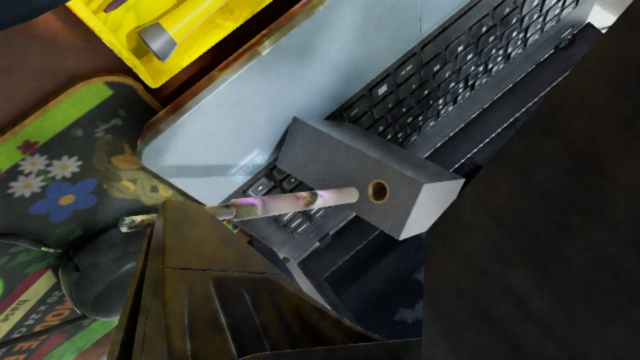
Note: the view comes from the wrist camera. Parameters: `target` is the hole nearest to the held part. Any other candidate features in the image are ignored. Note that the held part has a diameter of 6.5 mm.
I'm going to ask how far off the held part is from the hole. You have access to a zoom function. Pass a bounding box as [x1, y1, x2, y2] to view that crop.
[300, 160, 410, 270]
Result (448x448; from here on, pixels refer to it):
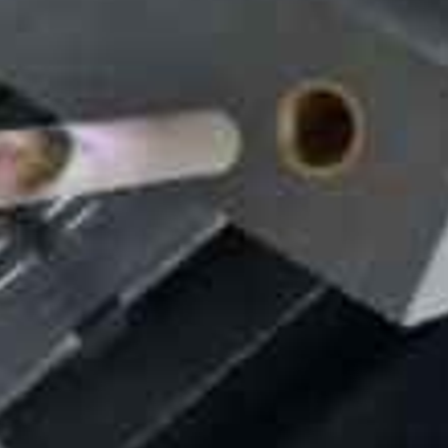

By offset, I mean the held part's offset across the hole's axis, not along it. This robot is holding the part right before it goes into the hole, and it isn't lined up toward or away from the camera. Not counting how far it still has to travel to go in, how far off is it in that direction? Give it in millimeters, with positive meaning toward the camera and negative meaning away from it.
-6 mm

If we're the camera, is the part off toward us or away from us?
away from us

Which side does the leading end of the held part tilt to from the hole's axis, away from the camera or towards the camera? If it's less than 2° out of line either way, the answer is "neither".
neither

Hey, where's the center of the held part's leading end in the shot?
(216, 140)

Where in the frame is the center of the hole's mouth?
(318, 128)

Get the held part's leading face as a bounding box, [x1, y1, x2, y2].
[190, 109, 243, 171]

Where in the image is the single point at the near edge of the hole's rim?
(354, 123)

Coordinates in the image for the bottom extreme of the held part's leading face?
(221, 171)

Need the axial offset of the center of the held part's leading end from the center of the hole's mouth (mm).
12

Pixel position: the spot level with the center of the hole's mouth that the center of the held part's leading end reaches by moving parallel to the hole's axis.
(272, 133)
